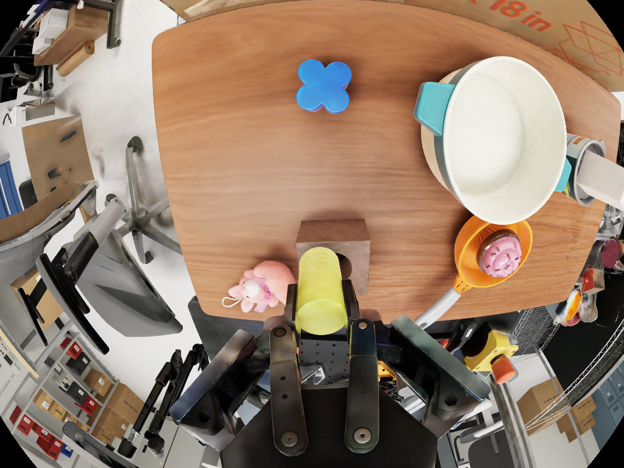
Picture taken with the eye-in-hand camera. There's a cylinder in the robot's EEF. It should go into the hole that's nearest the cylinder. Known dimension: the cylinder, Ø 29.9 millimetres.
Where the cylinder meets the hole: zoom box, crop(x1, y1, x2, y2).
crop(230, 170, 390, 330)
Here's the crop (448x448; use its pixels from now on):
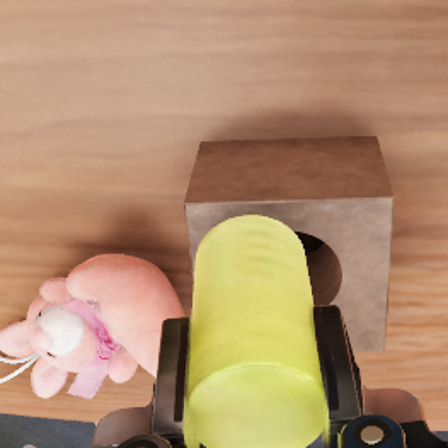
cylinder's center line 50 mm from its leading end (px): (256, 390)
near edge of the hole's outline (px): (290, 230)

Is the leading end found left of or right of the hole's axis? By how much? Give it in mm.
left, 10.7 mm

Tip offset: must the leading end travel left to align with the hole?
no
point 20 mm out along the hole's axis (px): (287, 320)
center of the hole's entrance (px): (287, 277)

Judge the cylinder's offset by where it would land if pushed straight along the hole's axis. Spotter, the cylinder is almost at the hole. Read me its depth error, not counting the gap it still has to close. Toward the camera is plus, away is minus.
+11.3 mm

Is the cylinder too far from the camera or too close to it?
Too close to the camera, by 11.3 mm.
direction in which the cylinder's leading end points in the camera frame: [0.00, -0.46, 0.89]
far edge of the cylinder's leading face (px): (249, 304)
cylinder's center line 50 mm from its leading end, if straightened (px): (238, 390)
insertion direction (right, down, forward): [0.07, -0.45, 0.89]
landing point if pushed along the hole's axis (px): (252, 243)

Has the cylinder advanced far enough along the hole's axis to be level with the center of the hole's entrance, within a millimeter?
no

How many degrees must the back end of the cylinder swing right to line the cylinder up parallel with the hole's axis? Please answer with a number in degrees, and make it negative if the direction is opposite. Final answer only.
-4
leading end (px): (250, 261)
